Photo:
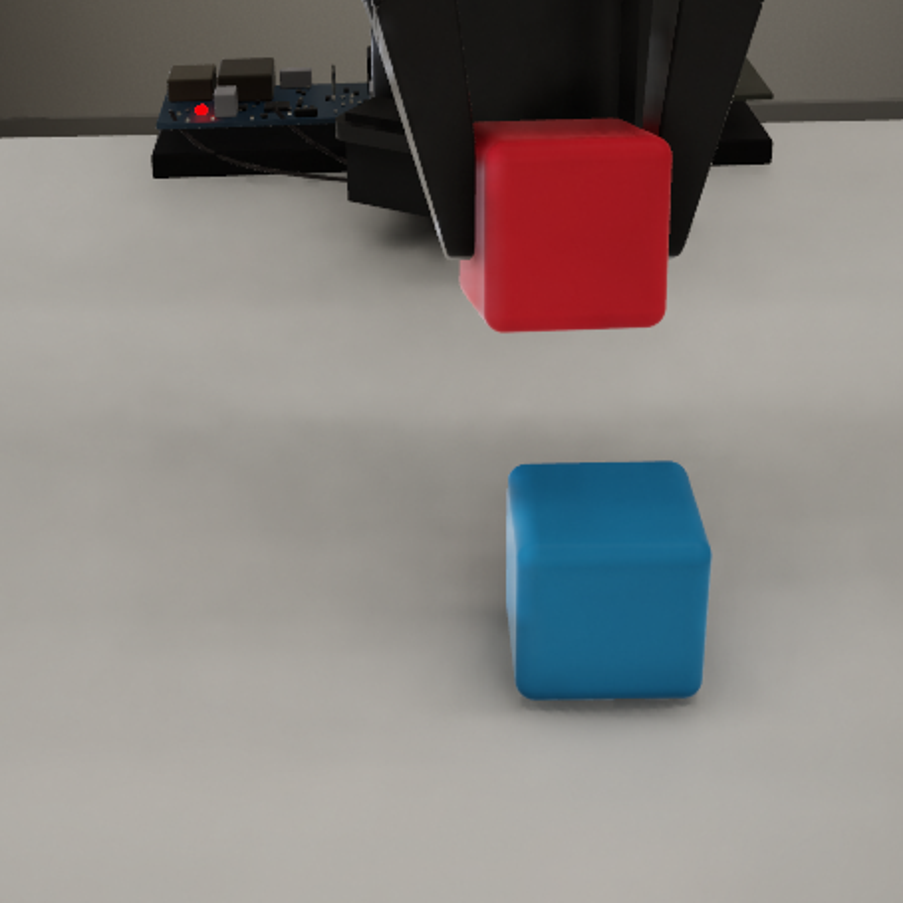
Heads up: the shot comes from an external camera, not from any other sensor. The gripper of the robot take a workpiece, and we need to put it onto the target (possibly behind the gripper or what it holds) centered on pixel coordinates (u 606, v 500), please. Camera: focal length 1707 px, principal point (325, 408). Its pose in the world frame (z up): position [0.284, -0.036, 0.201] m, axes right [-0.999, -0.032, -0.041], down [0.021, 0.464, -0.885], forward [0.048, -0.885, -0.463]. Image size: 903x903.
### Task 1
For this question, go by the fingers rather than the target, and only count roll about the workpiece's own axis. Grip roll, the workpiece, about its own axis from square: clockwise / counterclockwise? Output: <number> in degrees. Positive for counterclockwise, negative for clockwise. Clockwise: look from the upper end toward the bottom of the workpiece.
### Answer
7
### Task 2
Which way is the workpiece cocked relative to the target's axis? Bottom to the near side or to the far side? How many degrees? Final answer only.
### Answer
Near side, 12 degrees
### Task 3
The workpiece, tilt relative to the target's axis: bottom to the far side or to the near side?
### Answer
Near side
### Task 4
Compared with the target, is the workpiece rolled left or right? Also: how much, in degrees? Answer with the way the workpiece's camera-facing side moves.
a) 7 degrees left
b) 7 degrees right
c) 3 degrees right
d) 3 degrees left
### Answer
b
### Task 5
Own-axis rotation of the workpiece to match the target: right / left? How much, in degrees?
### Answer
Left, 7 degrees
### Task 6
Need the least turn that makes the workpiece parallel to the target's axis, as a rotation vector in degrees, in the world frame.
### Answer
[-12, 1, 0]
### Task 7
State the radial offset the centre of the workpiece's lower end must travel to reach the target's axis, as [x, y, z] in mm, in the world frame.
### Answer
[-6.0, 13.7, 0.0]
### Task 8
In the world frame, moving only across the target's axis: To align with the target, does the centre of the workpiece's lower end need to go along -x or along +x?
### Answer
-x
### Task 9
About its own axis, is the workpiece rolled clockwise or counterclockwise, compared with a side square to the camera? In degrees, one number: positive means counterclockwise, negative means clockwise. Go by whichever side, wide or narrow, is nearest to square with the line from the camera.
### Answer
12
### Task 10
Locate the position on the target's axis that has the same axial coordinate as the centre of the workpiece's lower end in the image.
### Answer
(611, 354)
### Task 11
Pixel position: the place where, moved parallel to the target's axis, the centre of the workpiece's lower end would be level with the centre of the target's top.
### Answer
(555, 453)
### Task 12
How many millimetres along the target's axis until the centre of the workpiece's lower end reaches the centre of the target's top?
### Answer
23 mm
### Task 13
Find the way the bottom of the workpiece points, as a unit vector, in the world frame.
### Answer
[0.02, 0.20, -0.98]
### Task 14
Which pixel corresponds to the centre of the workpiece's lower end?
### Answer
(558, 313)
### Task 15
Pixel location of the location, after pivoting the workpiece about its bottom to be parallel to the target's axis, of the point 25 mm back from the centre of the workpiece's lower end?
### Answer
(562, 144)
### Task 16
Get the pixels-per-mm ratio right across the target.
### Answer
7.2
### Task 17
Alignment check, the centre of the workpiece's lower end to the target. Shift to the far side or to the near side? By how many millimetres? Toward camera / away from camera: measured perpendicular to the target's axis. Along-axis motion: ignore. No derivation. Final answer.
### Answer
Near side, 13 mm
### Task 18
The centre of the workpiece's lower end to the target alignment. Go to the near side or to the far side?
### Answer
Near side
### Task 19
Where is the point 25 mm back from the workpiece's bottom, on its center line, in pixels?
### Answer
(562, 136)
